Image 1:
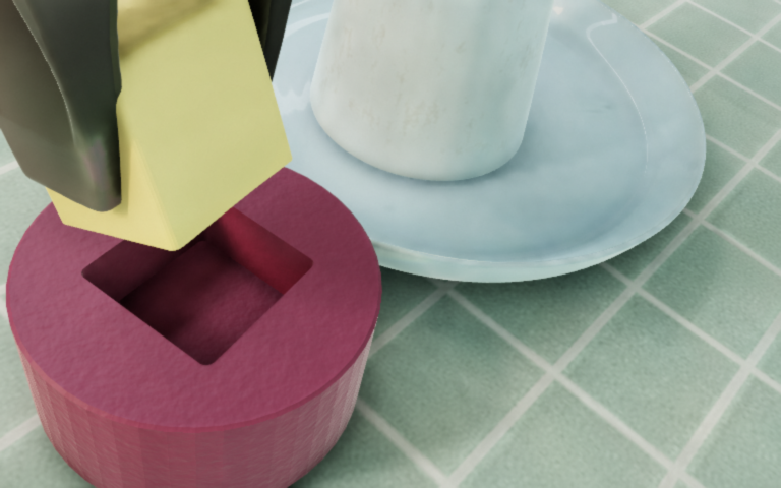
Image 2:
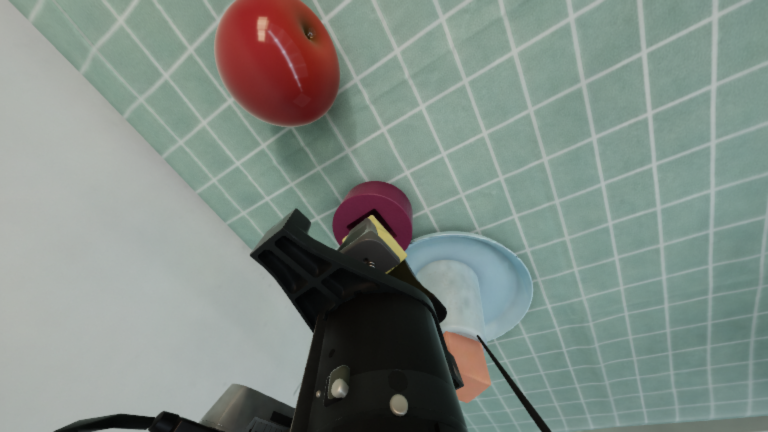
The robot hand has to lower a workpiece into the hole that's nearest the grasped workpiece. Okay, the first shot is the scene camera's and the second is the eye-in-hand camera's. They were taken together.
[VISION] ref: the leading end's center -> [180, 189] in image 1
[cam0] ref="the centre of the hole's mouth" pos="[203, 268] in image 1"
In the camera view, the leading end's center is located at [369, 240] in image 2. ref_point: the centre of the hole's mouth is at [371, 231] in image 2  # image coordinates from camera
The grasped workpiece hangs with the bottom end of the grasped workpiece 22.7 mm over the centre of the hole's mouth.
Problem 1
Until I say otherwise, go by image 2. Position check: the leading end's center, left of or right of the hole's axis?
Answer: Right
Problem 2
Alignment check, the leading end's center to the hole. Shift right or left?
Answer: Left
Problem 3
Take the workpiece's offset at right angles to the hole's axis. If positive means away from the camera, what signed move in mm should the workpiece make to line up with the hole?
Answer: +4.5 mm
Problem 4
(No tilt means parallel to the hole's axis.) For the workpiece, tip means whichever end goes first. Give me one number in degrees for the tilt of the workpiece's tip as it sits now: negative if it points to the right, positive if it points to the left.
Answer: +15°
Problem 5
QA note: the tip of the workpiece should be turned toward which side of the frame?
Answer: Right
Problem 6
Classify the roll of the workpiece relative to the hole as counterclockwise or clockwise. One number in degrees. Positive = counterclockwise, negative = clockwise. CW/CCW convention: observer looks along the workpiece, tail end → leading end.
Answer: 1
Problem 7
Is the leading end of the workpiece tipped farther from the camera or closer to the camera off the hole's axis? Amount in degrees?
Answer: Farther, 21°
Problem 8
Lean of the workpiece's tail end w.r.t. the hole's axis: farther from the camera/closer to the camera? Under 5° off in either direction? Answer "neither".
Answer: Closer
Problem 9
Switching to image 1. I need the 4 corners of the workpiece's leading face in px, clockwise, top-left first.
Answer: [58, 222], [183, 141], [299, 157], [175, 252]
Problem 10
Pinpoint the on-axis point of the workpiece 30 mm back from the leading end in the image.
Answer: [122, 43]
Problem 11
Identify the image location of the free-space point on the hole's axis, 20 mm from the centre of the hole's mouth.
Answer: [203, 203]
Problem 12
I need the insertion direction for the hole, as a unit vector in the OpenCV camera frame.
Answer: [-0.17, 0.67, 0.72]
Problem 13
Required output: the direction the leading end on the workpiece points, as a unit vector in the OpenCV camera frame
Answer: [0.20, 0.82, 0.53]
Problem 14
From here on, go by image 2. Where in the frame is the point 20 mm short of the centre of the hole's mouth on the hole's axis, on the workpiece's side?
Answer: [368, 242]
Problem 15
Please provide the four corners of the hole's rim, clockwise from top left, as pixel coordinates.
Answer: [345, 226], [374, 207], [397, 236], [369, 252]
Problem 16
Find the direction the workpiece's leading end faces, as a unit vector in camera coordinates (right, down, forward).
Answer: [-0.23, -0.21, 0.95]
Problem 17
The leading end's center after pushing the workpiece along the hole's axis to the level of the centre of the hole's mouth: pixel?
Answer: [373, 227]
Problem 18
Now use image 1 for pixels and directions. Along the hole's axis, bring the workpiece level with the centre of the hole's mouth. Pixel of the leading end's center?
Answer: [183, 264]
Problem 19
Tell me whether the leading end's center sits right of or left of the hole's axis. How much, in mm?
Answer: Left, 4.4 mm
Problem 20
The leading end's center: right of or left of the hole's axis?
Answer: Left
